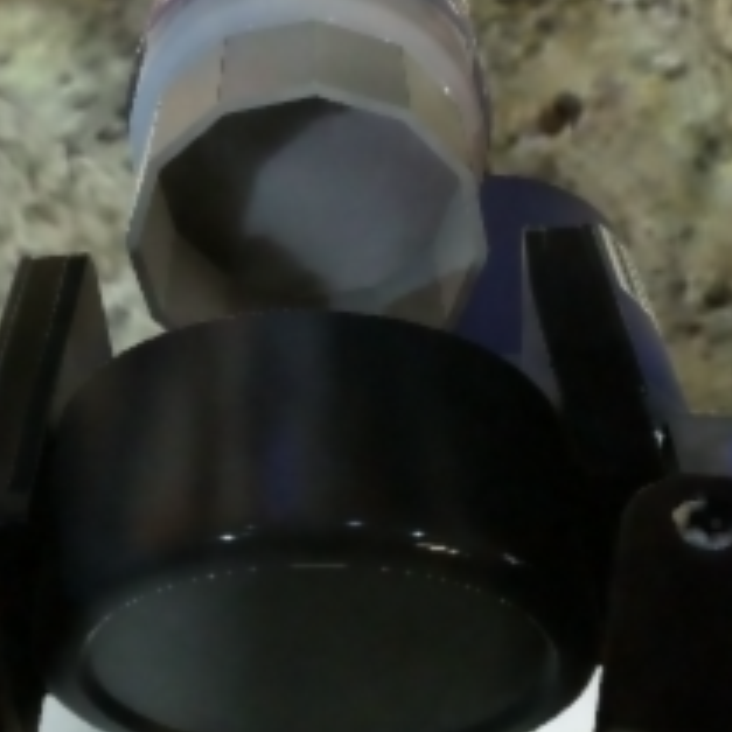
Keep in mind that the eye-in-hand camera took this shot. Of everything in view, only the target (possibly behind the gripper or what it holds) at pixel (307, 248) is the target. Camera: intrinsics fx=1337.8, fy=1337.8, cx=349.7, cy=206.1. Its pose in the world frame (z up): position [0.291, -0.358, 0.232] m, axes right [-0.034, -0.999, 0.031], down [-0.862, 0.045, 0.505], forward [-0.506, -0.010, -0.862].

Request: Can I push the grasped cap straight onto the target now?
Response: Not yet. Swing the grasped cap's rear end 17 degrees nearer to the camera, pivoting on its leading end. Move the grasped cap 2 mm nearer to the camera. Then push it straight on.
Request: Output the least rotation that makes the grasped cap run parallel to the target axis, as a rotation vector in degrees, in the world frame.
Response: [0, 17, 0]
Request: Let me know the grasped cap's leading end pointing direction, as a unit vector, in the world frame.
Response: [0.29, 0.01, -0.96]
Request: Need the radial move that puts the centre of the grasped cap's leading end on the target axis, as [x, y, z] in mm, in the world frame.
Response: [2.3, 0.0, 0.0]
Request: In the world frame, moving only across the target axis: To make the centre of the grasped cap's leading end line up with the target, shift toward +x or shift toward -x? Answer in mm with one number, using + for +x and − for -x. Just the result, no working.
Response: 2
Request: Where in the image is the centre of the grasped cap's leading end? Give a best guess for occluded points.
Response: [309, 452]
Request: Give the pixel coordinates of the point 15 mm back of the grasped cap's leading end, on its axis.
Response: [313, 609]
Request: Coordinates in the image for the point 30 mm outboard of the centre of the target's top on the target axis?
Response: [308, 427]
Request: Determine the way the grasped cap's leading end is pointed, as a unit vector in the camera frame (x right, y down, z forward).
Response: [-0.05, -0.73, 0.68]
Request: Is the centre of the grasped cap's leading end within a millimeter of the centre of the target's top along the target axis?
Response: no
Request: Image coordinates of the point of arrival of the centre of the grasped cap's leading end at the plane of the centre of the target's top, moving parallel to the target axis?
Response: [308, 266]
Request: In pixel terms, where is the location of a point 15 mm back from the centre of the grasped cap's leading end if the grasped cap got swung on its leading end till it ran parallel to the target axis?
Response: [310, 577]
